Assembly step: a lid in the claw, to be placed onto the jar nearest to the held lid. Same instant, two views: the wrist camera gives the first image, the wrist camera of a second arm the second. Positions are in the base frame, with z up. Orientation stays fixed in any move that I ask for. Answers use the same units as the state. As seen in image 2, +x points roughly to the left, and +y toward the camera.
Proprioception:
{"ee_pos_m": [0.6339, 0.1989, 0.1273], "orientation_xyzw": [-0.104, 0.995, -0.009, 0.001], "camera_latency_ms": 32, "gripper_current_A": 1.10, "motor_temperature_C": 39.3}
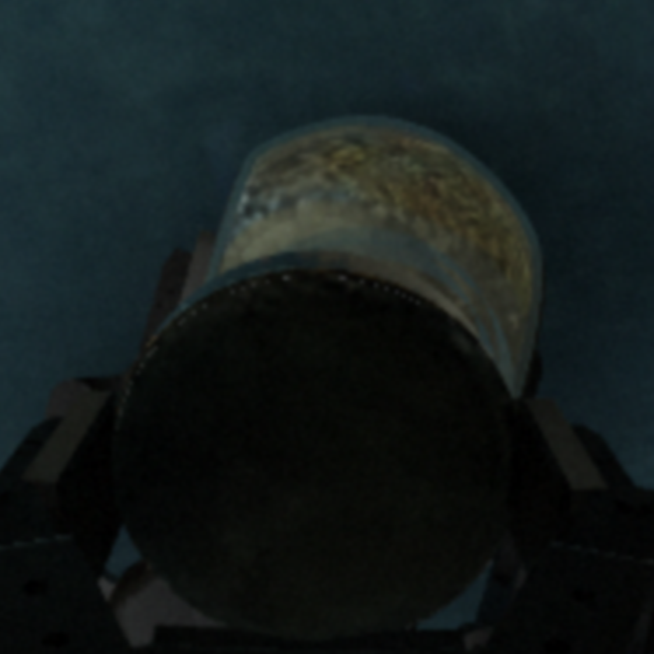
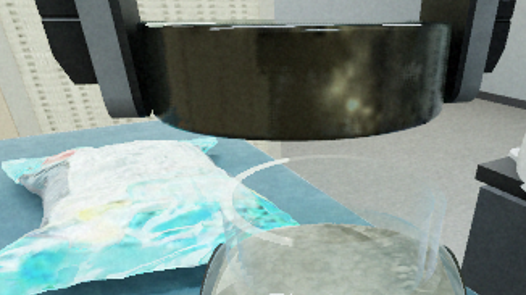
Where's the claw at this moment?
[0.6339, 0.1989, 0.1273]
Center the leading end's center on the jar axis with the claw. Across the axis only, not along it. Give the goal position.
[0.6256, 0.1976, 0.1273]
